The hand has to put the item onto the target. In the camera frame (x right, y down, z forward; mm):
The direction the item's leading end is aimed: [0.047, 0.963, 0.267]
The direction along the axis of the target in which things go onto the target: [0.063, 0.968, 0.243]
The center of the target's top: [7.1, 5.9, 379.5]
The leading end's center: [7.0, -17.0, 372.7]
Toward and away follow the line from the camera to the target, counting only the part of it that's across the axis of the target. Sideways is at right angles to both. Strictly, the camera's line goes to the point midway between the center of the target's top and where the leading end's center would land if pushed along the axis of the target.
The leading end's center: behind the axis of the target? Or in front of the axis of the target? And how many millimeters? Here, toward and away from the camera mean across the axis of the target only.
In front, 1.0 mm
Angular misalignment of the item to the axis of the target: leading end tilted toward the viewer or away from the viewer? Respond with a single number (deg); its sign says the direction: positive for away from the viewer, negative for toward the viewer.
+1
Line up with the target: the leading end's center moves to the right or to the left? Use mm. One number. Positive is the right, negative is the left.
-1.4
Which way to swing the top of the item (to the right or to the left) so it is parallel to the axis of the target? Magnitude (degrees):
Left, 1 deg
